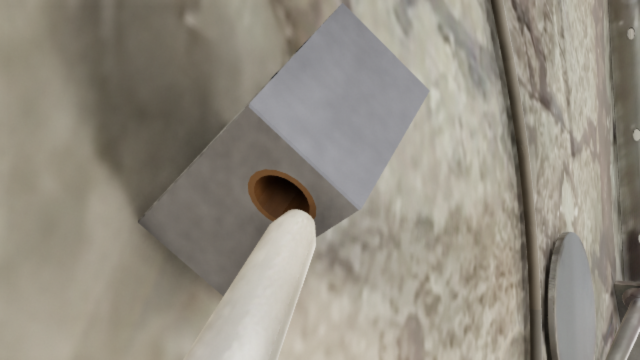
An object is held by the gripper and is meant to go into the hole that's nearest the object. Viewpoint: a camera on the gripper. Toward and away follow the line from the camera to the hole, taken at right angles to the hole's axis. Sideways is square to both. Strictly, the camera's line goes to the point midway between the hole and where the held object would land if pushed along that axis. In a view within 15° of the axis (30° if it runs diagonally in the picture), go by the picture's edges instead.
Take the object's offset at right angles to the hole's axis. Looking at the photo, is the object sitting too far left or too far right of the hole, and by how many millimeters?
Too far right, 5.2 mm

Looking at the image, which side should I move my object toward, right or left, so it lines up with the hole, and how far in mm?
Left, 5.2 mm

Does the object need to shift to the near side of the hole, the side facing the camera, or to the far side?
far

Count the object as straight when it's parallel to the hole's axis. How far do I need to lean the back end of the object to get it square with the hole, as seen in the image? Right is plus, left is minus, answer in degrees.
-5°

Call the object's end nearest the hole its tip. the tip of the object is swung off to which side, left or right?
left

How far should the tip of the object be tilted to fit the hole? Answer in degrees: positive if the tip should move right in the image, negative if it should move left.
+5°

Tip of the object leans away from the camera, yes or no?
Yes

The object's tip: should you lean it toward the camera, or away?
toward
